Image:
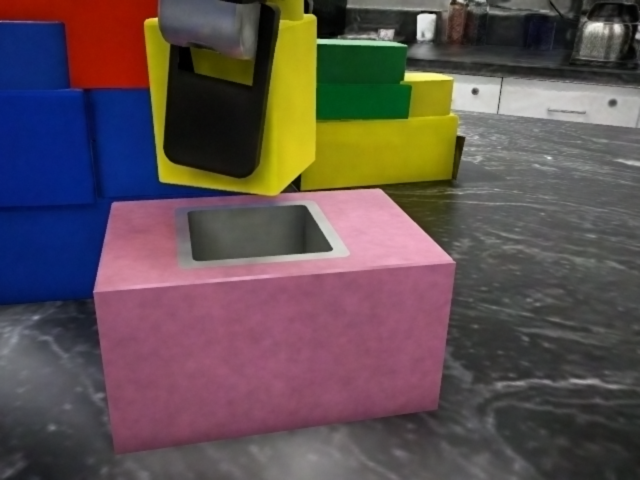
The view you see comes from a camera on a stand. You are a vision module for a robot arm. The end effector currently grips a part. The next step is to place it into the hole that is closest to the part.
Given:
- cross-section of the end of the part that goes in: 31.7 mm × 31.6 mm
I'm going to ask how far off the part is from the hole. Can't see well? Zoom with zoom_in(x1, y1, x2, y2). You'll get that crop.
zoom_in(100, 30, 400, 330)
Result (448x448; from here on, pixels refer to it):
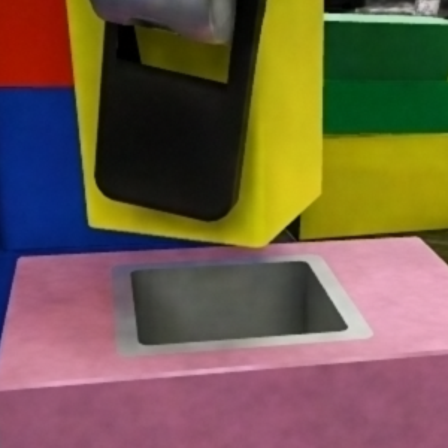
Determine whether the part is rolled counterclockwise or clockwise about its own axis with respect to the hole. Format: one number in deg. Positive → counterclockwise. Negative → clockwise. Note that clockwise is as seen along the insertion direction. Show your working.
Across its bottom, its midline runs from [130, 199] to [296, 218]
Matched to the hole, that would run from [119, 214] to [299, 203]
So it's rolled about 31° clockwise
So: -31
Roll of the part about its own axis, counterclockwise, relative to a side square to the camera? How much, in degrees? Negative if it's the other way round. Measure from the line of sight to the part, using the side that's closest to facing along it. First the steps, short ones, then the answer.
Across its bottom, its midline runs from [130, 199] to [296, 218]
Square to the camera, that would run from [119, 211] to [300, 206]
So it's rolled about 25° clockwise
So: -25
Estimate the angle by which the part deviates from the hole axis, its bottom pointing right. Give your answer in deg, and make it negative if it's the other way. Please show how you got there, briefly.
Bottom at [211, 208]
20 mm back along its center line: [206, 94]
If it were straight, that would be at [208, 93]
The difference has a component of 2.1 px left
At about 6.03 px/mm, that's 2.1 / 6.03 = 0.3 mm
Its top leans asin(0.3 / 20) = 1° that way, so its bottom points right
So: 1
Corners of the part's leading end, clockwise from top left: [84, 227], [169, 176], [323, 192], [263, 249]
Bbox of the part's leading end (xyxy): [84, 176, 323, 249]
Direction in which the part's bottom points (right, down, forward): [-0.01, 0.91, 0.42]
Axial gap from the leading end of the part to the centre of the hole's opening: 17.0 mm
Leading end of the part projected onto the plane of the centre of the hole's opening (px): [213, 298]
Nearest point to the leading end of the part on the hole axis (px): [231, 209]
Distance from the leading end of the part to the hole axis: 3.5 mm
